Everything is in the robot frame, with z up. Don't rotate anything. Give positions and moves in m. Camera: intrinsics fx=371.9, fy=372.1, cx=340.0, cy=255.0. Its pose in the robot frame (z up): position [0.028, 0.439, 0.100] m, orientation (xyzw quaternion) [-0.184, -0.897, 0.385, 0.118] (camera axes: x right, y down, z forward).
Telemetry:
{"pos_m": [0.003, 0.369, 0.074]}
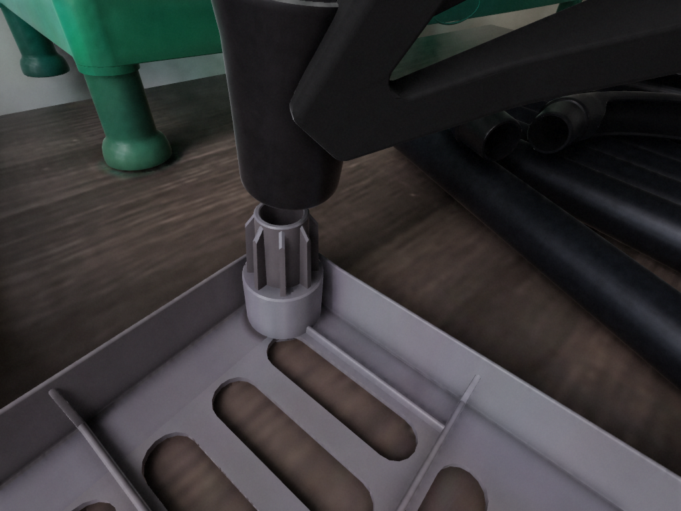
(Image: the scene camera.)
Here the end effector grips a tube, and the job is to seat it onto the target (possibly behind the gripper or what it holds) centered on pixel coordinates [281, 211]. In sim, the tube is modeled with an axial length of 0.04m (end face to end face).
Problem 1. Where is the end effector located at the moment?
[0.003, 0.369, 0.074]
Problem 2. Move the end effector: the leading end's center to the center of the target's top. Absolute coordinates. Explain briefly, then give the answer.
Now at [0.003, 0.369, 0.074]
Move by [0.002, -0.003, -0.011]
x: 0.003 + 0.002 = 0.005
y: 0.369 - 0.003 = 0.366
z: 0.074 - 0.011 = 0.063
So: [0.005, 0.366, 0.063]
